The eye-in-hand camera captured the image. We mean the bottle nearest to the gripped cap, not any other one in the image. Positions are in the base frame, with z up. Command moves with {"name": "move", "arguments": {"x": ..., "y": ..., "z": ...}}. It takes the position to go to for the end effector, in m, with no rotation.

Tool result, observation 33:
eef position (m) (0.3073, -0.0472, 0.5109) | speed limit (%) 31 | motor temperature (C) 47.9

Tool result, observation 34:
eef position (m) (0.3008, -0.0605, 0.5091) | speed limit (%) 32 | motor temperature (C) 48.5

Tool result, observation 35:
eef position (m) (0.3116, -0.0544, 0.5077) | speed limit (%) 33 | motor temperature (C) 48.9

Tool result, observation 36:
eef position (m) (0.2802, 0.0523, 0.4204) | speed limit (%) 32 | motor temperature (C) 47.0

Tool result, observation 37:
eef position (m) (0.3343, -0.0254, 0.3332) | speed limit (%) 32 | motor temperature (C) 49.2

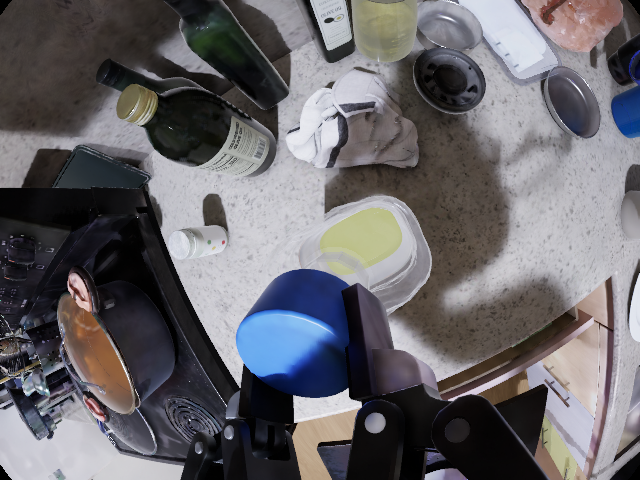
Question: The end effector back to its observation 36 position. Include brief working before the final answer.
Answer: Now at (0.3343, -0.0254, 0.3332)
Move by (-0.0541, 0.0777, 0.0872)
x: 0.3343 - 0.0541 = 0.2802
y: -0.0254 + 0.0777 = 0.0523
z: 0.3332 + 0.0872 = 0.4204
Final answer: {"name": "move", "arguments": {"x": 0.2802, "y": 0.0523, "z": 0.4204}}

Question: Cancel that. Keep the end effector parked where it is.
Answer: {"name": "move", "arguments": {"x": 0.3343, "y": -0.0254, "z": 0.3332}}
